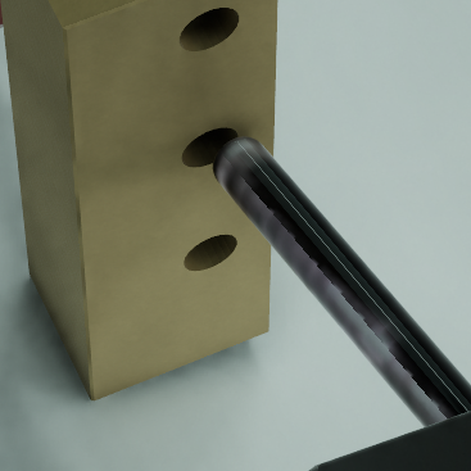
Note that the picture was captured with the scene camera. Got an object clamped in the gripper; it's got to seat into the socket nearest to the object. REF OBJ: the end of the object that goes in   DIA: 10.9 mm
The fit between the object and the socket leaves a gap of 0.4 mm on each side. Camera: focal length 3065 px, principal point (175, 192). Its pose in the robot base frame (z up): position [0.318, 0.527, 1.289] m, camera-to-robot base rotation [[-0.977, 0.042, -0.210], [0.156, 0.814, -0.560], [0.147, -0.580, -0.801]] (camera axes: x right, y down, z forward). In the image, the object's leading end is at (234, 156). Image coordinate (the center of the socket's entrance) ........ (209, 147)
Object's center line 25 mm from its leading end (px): (295, 228)
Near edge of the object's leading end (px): (223, 139)
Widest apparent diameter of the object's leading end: 56 px
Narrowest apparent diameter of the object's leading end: 40 px
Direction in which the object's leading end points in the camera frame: [-0.44, -0.54, 0.72]
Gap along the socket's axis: 0.004 m
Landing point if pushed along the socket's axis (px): (226, 141)
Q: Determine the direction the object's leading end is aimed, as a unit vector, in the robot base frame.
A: [0.25, -0.91, -0.33]
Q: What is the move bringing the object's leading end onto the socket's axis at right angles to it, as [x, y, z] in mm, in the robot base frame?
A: [3.4, 0.9, -0.4]
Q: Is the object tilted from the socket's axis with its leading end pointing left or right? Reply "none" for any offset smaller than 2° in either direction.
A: Left
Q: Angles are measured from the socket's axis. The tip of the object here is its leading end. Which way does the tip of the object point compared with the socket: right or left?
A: Left
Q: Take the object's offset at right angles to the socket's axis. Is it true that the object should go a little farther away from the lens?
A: No
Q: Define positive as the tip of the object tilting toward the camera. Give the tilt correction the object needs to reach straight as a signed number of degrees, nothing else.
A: 17
